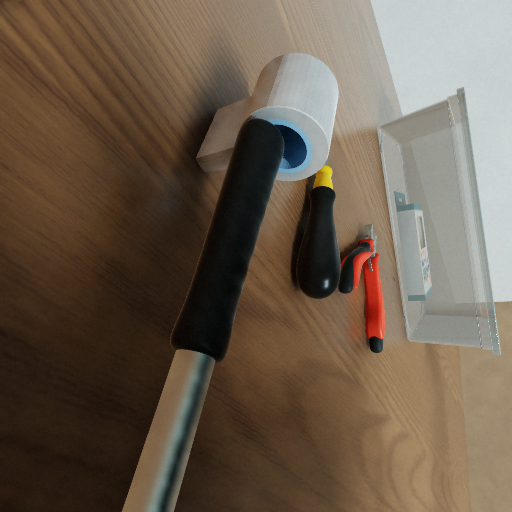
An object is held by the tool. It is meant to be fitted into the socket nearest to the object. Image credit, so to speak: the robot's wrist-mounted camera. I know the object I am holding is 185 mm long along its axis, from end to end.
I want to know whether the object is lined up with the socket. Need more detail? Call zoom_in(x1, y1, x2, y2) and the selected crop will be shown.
zoom_in(70, 10, 350, 290)
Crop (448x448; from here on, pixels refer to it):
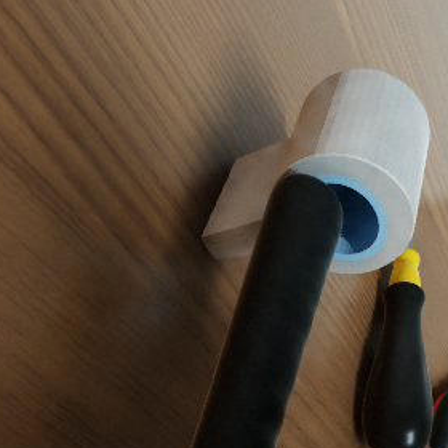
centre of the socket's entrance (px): (339, 220)
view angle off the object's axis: 42°
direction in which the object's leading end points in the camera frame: [0.22, -0.84, 0.50]
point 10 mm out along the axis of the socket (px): (331, 249)
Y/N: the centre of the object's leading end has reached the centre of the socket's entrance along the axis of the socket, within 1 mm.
yes
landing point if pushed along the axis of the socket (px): (310, 198)
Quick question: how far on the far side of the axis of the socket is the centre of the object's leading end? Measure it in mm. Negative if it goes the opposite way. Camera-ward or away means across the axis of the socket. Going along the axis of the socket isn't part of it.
-3.8
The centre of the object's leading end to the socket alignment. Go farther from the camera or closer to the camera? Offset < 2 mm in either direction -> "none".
farther
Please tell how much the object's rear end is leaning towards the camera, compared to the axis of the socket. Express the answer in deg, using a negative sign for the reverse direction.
-1
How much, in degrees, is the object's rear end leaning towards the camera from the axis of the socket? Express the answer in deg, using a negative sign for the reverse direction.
-1
